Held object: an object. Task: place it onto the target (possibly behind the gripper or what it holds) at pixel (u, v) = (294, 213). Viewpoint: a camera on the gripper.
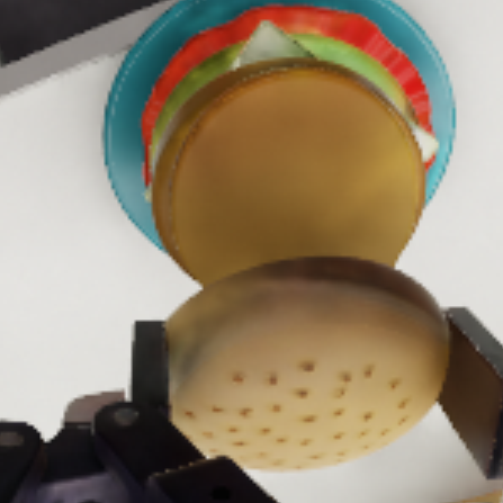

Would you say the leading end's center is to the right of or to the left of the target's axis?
left
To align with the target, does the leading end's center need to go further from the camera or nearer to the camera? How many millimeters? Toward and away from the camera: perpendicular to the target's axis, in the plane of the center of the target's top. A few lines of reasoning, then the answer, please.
Leading end at [298, 353], target at [294, 213]
Gap along the axis ≈ 23.5 mm
Pushed straight on, it lands at [285, 287]
Its miss has a component of 69.6 px further from the camera
Scale that way ≈ 3.26 px/mm
Offset = 69.6 / 3.26 = 21.3 mm
Answer: 21.3 mm nearer
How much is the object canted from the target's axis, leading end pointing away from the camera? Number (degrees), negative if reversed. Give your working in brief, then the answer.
Leading end at [298, 353]
20 mm back along its center line: [310, 429]
If it were straight, that would be at [311, 419]
The difference has a component of 10.3 px further from the camera
At about 2.96 px/mm, that's 10.3 / 2.96 = 3.5 mm
Its rear end leans asin(3.5 / 20) = 10° that way, so its leading end points nearer to the camera
Answer: -10
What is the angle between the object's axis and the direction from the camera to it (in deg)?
56
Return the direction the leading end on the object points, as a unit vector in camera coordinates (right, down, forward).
[-0.02, -0.73, 0.69]
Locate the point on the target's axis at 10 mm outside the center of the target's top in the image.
[300, 238]
